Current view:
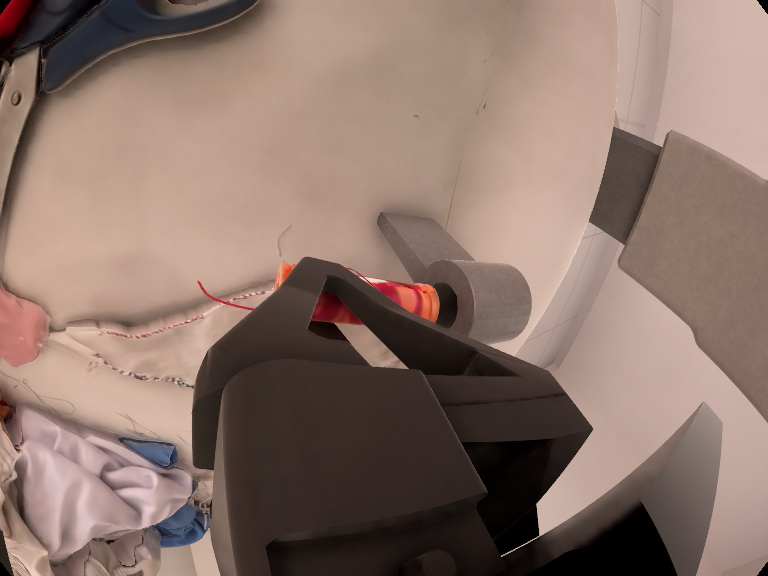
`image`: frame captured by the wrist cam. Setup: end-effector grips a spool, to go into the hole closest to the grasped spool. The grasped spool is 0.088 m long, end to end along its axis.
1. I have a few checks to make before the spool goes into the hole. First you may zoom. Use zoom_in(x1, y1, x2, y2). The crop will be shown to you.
zoom_in(290, 190, 520, 420)
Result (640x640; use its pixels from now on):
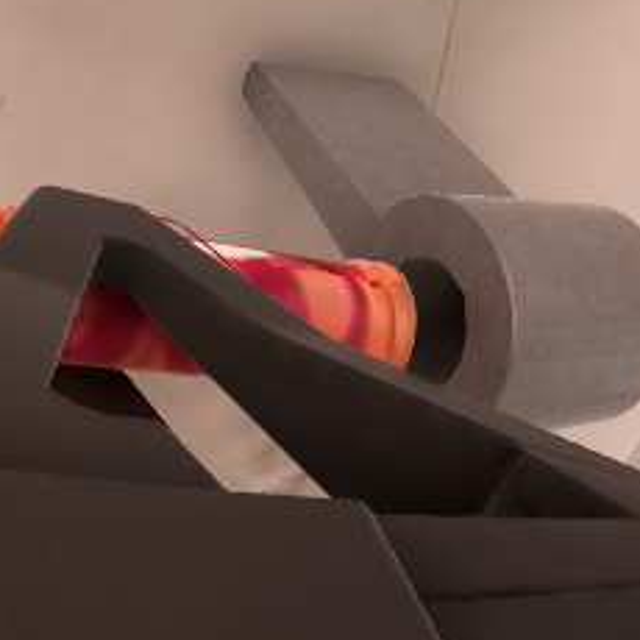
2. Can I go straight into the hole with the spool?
Not yet. Swing the spool's rear end 8.1° down in the image and 3.4° toward the camera, pivoting on its leading end. Move the spool 0.0006 m up in the image. Then guide it straight in.
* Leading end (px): x=381, y=329
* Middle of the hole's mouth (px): x=421, y=322
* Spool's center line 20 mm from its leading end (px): x=258, y=314
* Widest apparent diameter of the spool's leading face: 130 px
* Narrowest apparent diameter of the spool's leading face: 72 px
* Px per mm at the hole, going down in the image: 6.7
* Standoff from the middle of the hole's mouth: 0.0073 m
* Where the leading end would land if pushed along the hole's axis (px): x=419, y=326
